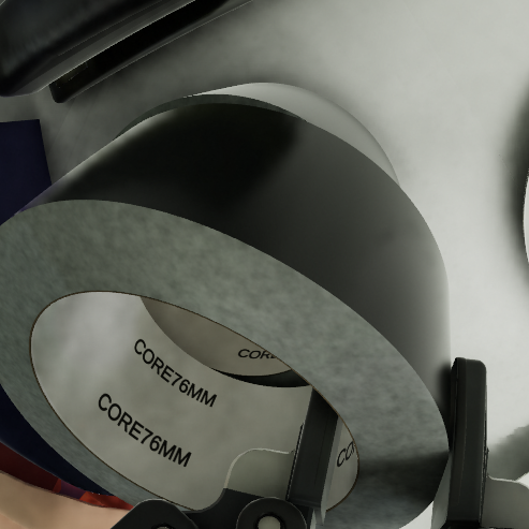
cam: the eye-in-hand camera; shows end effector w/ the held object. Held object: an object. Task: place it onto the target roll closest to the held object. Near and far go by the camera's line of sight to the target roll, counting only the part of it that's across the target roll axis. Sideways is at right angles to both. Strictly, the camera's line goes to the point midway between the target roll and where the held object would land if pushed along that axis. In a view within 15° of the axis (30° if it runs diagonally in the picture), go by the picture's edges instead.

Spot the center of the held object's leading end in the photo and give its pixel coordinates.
[248, 295]
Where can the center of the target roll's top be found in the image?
[225, 272]
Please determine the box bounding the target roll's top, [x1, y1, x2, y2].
[81, 93, 402, 411]
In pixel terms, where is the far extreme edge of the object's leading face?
[175, 381]
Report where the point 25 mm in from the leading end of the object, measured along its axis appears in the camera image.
[218, 354]
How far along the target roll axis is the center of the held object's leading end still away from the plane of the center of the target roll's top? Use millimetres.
11 mm
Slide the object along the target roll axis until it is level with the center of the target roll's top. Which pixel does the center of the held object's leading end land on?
[259, 279]
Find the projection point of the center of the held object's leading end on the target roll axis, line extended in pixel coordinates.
[212, 287]
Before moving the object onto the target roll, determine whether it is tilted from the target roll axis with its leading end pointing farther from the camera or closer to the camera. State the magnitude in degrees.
10° closer
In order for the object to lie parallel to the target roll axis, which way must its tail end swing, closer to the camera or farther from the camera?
Closer
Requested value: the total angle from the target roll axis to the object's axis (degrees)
11
